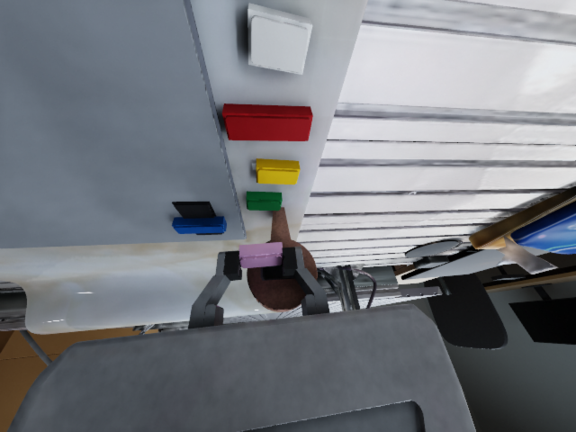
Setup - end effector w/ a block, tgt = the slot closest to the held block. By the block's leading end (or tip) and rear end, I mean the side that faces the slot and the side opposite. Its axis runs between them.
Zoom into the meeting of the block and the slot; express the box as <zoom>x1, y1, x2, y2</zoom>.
<zoom>160, 200, 310, 350</zoom>
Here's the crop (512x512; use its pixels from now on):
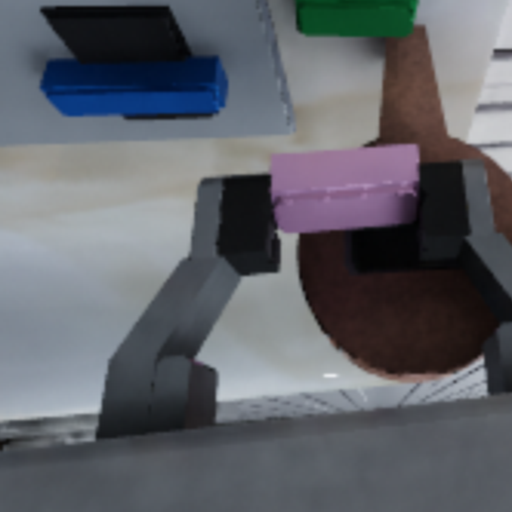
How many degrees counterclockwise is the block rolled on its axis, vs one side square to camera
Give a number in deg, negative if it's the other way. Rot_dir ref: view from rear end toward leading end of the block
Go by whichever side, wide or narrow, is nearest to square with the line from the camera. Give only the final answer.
-5
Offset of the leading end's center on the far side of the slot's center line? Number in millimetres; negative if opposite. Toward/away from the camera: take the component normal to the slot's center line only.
3.9
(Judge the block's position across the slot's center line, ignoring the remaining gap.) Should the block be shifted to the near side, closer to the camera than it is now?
Yes
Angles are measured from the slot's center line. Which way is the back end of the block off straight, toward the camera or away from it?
Away from the camera, by 12°.
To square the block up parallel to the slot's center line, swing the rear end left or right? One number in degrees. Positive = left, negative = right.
-2
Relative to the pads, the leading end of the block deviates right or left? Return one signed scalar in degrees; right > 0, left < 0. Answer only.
0
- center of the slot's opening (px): [419, 241]
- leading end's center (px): [349, 208]
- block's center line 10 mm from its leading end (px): [347, 185]
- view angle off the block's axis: 30 degrees
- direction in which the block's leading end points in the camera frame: [-0.05, 0.69, 0.72]
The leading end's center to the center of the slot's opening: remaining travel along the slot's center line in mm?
Hard to tell when looking along the axis: roughly 1 to 17 mm. A side view would settle it.
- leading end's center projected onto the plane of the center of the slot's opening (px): [351, 222]
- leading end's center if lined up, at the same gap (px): [423, 228]
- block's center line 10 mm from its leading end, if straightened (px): [348, 194]
